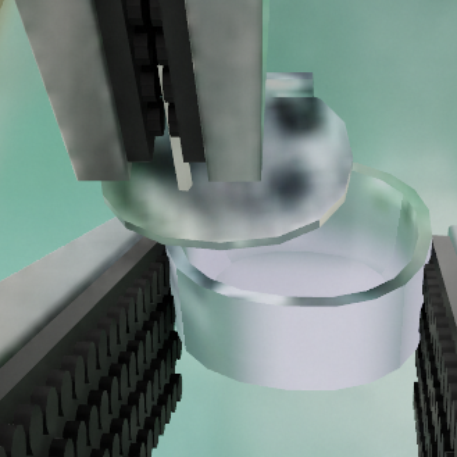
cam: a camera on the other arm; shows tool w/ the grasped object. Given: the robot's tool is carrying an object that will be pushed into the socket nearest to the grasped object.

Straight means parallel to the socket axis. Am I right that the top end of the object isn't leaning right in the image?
Yes
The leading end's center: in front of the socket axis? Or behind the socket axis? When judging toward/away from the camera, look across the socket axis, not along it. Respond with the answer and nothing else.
In front
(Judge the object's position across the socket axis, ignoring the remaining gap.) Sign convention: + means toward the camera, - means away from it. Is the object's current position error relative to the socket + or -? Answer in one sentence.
The error is +.
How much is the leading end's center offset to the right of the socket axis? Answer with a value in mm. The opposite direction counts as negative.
-6.8
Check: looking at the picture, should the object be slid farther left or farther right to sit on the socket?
Farther right
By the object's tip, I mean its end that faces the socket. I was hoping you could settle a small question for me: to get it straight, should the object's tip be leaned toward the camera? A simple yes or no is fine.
Yes
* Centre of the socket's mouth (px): (298, 228)
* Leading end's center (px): (226, 166)
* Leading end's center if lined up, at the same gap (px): (297, 156)
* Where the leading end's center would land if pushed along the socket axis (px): (231, 237)
